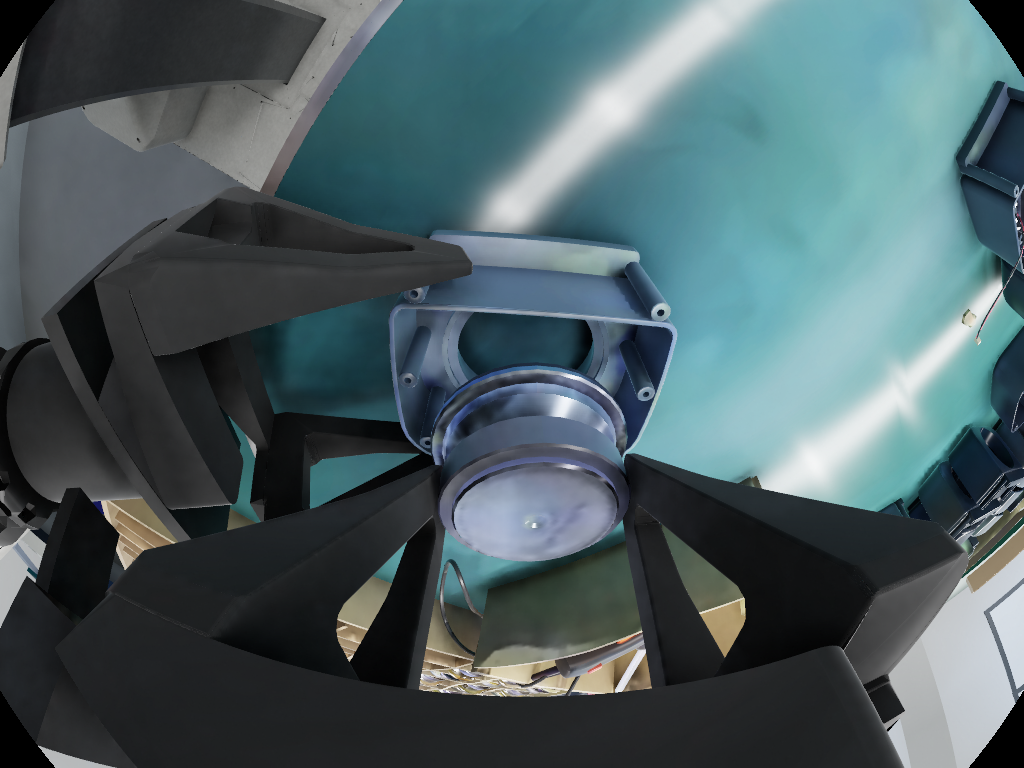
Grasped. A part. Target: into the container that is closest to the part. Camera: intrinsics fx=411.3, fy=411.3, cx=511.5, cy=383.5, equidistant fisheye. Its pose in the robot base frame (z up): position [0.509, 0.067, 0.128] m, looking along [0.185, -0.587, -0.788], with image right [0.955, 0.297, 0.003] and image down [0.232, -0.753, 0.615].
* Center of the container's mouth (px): (528, 400)
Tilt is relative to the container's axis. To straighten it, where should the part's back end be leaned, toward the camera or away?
It should be leaned away from the camera.
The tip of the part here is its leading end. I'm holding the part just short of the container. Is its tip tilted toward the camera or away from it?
Away from the camera.
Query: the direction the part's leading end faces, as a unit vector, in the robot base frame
[-0.02, -0.05, -1.00]
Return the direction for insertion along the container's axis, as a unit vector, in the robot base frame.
[0.00, 0.00, -1.00]
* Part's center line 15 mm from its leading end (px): (532, 485)
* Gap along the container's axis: 14.4 mm
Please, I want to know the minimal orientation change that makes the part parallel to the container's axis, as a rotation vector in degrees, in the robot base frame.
[3, -1, 0]
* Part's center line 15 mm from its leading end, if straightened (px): (531, 486)
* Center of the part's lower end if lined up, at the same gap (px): (530, 435)
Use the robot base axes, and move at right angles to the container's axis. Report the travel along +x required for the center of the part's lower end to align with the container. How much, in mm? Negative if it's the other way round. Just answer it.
-0.7
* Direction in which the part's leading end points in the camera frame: [-0.03, -0.58, 0.81]
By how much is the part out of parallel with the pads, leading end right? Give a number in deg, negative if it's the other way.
-3
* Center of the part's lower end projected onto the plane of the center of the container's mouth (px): (527, 408)
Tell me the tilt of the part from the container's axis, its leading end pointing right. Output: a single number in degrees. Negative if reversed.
-2
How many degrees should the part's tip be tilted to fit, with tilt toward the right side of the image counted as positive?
2°
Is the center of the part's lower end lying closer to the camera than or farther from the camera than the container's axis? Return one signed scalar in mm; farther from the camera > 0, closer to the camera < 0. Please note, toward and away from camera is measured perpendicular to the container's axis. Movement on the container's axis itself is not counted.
2.9
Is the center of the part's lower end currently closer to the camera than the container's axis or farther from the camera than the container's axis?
Farther
